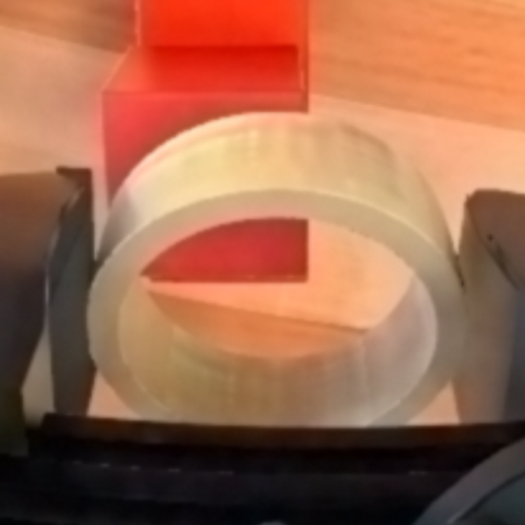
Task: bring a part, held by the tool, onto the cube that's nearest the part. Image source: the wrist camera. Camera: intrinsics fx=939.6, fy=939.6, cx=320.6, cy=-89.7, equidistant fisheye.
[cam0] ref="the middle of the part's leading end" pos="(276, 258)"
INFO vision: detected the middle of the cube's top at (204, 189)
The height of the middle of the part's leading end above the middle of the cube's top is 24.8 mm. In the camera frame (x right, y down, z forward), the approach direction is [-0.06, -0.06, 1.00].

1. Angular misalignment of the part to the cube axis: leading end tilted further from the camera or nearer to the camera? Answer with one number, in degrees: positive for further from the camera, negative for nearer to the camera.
-14
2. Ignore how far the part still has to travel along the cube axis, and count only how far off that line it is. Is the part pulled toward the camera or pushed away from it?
pulled
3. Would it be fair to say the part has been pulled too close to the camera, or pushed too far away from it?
pulled
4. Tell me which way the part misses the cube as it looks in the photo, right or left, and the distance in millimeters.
Right, 9.9 millimeters
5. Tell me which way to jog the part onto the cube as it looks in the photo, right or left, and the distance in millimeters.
Left, 9.9 millimeters
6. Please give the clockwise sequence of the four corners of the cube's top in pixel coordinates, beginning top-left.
(97, 91), (306, 90), (308, 279), (110, 279)
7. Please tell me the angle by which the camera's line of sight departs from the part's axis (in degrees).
38
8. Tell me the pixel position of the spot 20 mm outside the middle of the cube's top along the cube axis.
(195, 245)
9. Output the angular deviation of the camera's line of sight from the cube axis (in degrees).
21
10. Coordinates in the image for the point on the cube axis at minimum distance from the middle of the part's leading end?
(192, 261)
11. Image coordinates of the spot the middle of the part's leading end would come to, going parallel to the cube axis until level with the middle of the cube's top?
(274, 187)
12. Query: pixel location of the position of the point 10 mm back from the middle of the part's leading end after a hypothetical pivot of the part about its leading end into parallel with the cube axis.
(277, 295)
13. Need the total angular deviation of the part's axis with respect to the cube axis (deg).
14
